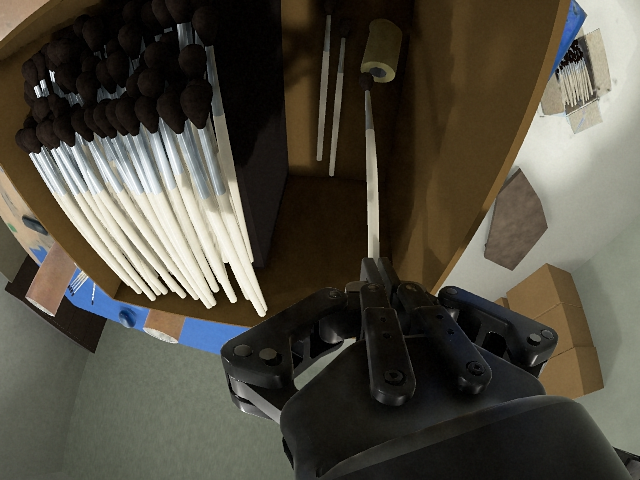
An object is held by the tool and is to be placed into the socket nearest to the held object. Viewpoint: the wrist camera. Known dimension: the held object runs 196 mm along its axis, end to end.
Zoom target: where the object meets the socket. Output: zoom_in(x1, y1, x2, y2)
zoom_in(320, 30, 420, 130)
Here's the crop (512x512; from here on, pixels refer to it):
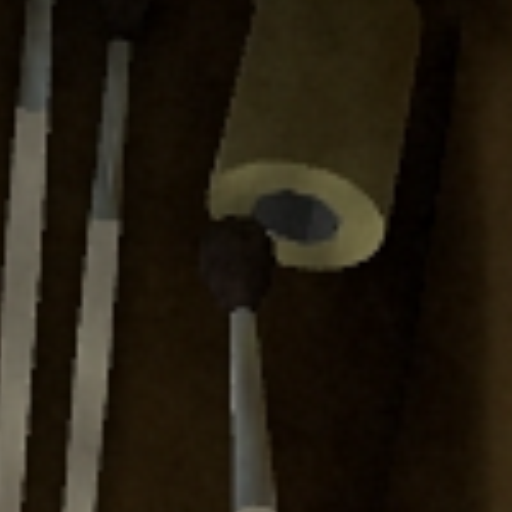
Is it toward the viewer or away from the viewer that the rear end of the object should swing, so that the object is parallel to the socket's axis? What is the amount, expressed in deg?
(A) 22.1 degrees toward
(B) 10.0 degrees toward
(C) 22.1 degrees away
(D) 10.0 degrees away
D
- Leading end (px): (234, 227)
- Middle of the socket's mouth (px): (296, 217)
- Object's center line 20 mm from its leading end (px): (242, 316)
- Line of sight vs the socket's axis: 53.0 degrees
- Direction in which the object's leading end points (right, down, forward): [0.03, -0.98, 0.19]
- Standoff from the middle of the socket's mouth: 4 mm
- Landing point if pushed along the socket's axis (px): (238, 210)
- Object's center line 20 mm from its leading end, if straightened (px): (211, 325)
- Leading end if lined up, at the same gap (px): (292, 234)
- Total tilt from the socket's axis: 16.0 degrees
